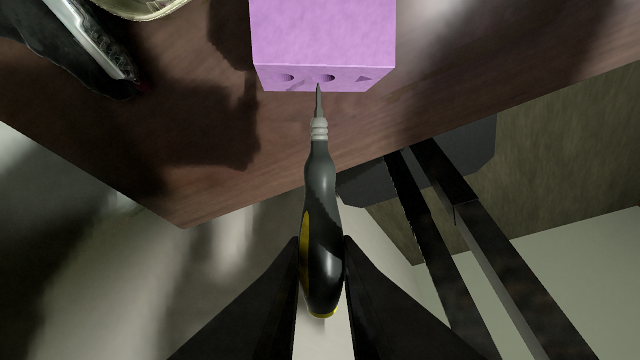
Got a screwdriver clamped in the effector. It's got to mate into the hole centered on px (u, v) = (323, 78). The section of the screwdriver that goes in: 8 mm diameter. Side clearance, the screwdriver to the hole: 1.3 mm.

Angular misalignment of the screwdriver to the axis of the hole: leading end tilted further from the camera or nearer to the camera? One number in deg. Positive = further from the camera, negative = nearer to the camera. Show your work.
If it were straight, the screwdriver would be seen about 73° from end-on
It's seen about 73° from end-on
Its back end leans 73 - 73 = 0°
Final answer: 0
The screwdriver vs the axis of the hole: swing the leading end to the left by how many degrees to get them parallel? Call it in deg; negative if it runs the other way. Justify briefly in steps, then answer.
Leading end at (318, 82)
50 mm back along its center line: (320, 195)
If it were straight, that would be at (321, 195)
The difference has a component of 1.5 px to the left
At about 2.15 px/mm, that's 1.5 / 2.15 = 0.7 mm
Its back end leans asin(0.7 / 50) = 1° that way, so its leading end points to the right
Final answer: 1
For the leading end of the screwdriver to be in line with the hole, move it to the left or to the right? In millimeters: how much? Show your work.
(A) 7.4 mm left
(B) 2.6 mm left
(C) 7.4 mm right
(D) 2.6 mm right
Leading end at (318, 82), hole at (323, 78)
Gap along the axis ≈ 4.1 mm
Pushed straight in, it lands at (317, 72)
Its miss has a component of 5.8 px to the left
Scale that way ≈ 2.23 px/mm
Offset = 5.8 / 2.23 = 2.6 mm
Final answer: D
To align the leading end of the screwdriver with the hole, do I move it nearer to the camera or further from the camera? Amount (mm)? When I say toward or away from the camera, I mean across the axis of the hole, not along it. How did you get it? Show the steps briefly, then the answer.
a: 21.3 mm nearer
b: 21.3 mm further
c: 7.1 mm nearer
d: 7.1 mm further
Leading end at (318, 82), hole at (323, 78)
Gap along the axis ≈ 4.1 mm
Pushed straight in, it lands at (317, 72)
Its miss has a component of 5.7 px nearer to the camera
Scale that way ≈ 0.8 px/mm
Offset = 5.7 / 0.8 = 7.1 mm
Final answer: d
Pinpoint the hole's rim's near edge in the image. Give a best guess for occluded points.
(323, 74)
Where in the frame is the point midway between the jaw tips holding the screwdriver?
(321, 245)
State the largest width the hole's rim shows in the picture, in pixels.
23 px
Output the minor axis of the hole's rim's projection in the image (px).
8 px
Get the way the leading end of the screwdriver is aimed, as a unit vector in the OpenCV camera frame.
[-0.02, -0.99, -0.13]
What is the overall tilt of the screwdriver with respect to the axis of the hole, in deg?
1°
